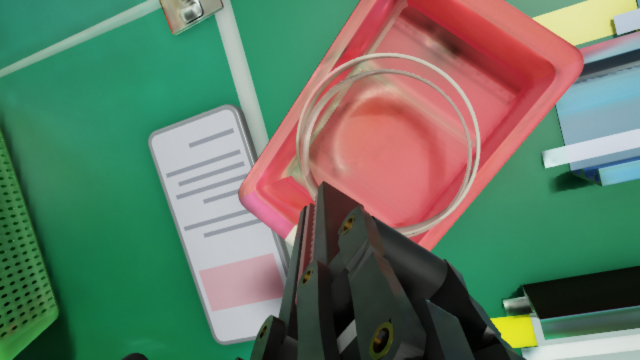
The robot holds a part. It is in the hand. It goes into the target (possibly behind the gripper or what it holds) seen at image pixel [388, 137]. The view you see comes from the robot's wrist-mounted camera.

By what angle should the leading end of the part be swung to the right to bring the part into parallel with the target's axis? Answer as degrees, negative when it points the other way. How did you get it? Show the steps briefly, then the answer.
Leading end at (384,152)
10 mm back along its center line: (380,155)
If it were straight, that would be at (382,154)
The difference has a component of 1.3 px to the left
At about 2.34 px/mm, that's 1.3 / 2.34 = 0.6 mm
Its rear end leans asin(0.6 / 10) = 3° that way, so its leading end points to the right
Answer: -3
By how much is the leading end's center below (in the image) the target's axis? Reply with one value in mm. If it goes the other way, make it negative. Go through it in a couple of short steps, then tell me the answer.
Leading end at (384,152), target at (388,137)
Gap along the axis ≈ 10.9 mm
Pushed straight in, it lands at (387,150)
Its miss has a component of 12.7 px toward the bottom of the picture
Scale that way ≈ 2.11 px/mm
Offset = 12.7 / 2.11 = 6.0 mm
Answer: 6.0
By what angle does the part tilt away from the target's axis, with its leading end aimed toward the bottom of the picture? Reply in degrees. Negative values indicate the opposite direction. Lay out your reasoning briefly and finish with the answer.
Leading end at (384,152)
10 mm back along its center line: (380,155)
If it were straight, that would be at (382,154)
The difference has a component of 1.1 px toward the bottom of the picture
At about 2.33 px/mm, that's 1.1 / 2.33 = 0.5 mm
Its rear end leans asin(0.5 / 10) = 3° that way, so its leading end points toward the top of the picture
Answer: -3
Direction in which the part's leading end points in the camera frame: [0.32, -0.19, 0.93]
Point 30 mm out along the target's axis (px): (380,141)
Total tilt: 4°
